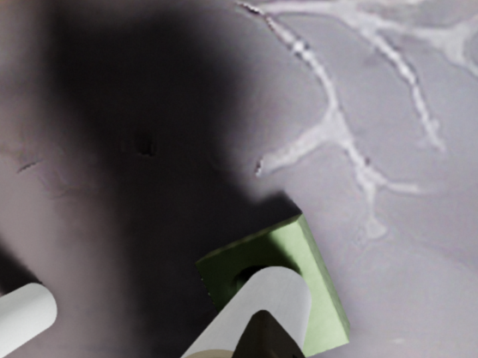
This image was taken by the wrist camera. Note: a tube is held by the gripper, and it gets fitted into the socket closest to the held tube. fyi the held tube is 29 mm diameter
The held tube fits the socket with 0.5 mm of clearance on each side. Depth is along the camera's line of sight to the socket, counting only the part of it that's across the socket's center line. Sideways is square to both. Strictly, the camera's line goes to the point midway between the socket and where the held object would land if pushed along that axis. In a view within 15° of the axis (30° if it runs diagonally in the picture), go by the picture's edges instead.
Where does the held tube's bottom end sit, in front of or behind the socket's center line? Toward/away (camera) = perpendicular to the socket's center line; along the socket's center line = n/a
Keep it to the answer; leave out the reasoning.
In front
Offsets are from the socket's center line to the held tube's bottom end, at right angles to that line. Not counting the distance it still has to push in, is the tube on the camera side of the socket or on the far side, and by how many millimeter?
On the camera side, 6.3 mm.
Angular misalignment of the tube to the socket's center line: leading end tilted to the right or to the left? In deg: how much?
0°
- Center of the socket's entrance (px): [261, 298]
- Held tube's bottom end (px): [276, 300]
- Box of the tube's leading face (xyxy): [242, 266, 311, 333]
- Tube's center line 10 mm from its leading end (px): [274, 306]
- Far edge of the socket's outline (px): [245, 325]
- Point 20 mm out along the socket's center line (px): [252, 312]
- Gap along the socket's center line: 10.6 mm
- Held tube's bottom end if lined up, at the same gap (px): [256, 305]
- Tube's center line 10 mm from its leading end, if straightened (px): [273, 307]
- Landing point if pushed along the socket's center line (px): [280, 293]
